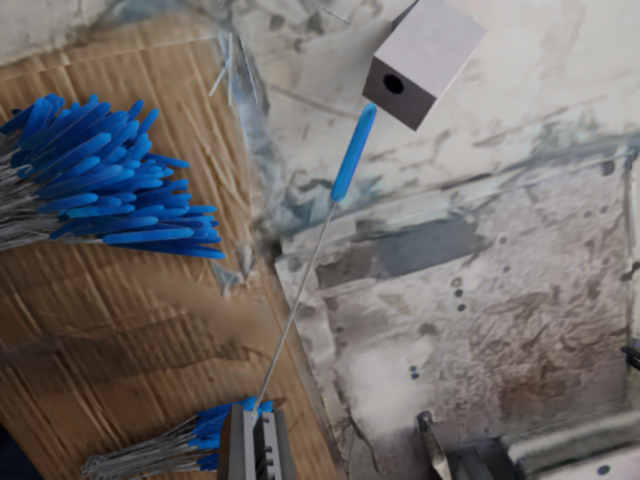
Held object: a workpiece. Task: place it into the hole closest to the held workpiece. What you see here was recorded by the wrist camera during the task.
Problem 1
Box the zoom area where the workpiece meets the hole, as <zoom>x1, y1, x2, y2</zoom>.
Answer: <zoom>290, 70, 410, 190</zoom>
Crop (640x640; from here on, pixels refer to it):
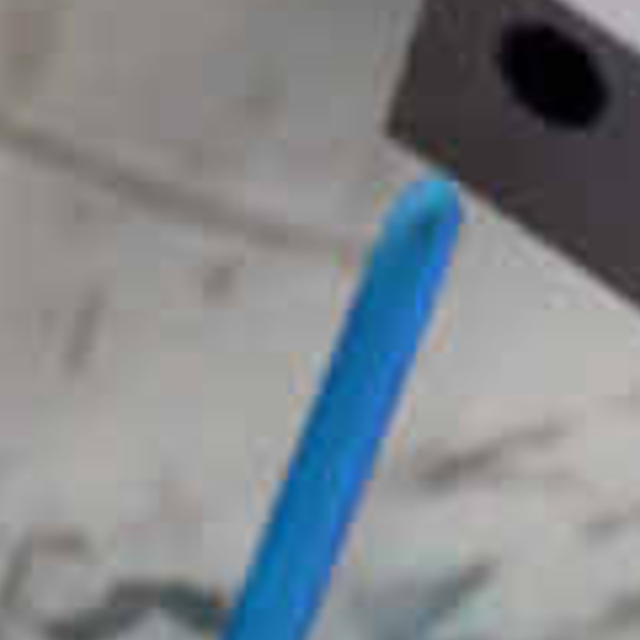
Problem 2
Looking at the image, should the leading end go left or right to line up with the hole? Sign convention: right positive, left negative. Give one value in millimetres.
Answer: +1.5
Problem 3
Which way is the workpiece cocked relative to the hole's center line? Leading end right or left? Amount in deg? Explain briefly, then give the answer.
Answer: Leading end at (438, 186)
30 mm back along its center line: (307, 527)
If it were straight, that would be at (210, 470)
The difference has a component of 111.3 px right
At about 13.73 px/mm, that's 111.3 / 13.73 = 8.1 mm
Its back end leans asin(8.1 / 30) = 16° that way, so its leading end points left
So: left, 16°
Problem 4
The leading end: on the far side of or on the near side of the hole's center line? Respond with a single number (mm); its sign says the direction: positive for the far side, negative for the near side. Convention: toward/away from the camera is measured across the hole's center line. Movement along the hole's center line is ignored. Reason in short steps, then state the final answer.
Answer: Leading end at (438, 186), hole at (551, 76)
Gap along the axis ≈ 12.1 mm
Pushed straight in, it lands at (524, 78)
Its miss has a component of 19.5 px to the far side
Scale that way ≈ 8.54 px/mm
Offset = 19.5 / 8.54 = 2.3 mm
So: +2.3
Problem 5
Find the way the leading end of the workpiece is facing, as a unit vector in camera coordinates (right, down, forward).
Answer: [0.35, -0.91, 0.22]
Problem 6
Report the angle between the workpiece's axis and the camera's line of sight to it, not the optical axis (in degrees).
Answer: 56°
